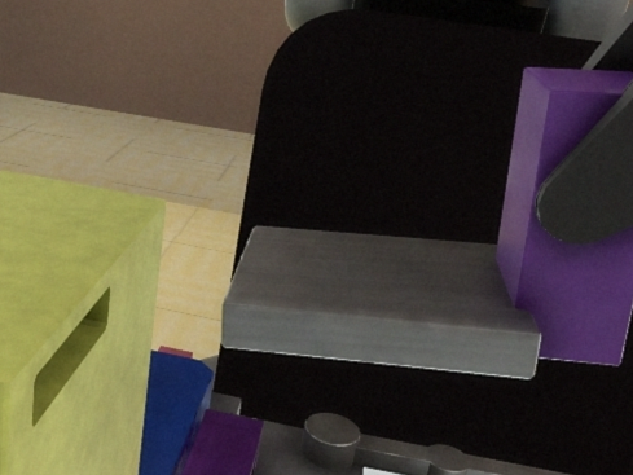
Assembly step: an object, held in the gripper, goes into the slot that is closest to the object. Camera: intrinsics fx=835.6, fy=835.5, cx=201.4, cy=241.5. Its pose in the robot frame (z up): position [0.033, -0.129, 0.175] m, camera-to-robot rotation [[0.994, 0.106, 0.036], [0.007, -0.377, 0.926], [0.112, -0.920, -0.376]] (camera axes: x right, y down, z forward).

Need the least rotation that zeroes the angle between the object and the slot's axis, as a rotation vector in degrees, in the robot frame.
[1, 6, -2]
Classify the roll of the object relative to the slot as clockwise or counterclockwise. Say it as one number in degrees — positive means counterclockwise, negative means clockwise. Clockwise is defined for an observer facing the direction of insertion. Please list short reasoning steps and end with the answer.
Across its leading end, its midline runs from (237, 300) to (238, 258)
Matched to the slot, that would run from (237, 300) to (238, 258)
So it's rolled about 0°
Answer: 0
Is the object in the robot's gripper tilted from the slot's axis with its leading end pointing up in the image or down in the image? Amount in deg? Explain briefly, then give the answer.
Leading end at (238, 280)
30 mm back along its center line: (483, 302)
If it were straight, that would be at (479, 326)
The difference has a component of 24.8 px up in the image
At about 8.23 px/mm, that's 24.8 / 8.23 = 3.0 mm
Its back end leans asin(3.0 / 30) = 6° that way, so its leading end points down in the image
Answer: down, 6 degrees
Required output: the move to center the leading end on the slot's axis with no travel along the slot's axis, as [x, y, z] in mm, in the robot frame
[-0.5, -2.1, -13.7]
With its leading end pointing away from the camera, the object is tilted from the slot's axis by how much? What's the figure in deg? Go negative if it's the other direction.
+1
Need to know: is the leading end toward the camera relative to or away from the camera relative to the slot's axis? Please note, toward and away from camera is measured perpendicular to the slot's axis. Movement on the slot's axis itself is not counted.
toward
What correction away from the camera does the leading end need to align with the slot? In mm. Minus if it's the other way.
+4.5
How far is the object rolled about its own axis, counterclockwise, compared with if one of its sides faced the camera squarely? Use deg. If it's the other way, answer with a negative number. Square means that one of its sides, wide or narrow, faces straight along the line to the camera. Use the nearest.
+23
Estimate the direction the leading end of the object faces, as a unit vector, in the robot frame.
[-0.98, 0.18, -0.10]
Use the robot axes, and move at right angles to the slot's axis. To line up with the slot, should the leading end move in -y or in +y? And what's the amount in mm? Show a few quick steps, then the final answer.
Move down in the image ≈ 13.1 mm, along [-0.10, -0.46, -0.88]
Move away from the camera ≈ 4.5 mm, along [0.18, 0.86, -0.47]
y: 13.1 × -0.46 + 4.5 × 0.86 = -2.2 mm
Answer: -y, 2.2 mm
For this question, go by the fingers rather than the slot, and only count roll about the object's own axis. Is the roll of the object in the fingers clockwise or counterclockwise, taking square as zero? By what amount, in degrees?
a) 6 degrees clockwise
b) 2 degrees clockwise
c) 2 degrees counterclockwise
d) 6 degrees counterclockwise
d
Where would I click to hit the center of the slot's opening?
(75, 349)
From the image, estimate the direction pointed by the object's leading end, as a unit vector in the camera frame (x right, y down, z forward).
[-0.98, -0.08, 0.17]
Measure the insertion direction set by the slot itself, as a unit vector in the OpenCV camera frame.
[-0.97, -0.18, 0.16]
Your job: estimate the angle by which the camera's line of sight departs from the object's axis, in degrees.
83 degrees
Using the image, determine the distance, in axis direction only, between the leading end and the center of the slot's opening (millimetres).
20.3 mm
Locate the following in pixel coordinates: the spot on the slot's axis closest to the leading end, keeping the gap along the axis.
(221, 381)
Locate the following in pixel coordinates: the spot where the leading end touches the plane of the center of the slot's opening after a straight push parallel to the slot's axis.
(87, 250)
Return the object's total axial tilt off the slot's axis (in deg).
6 degrees
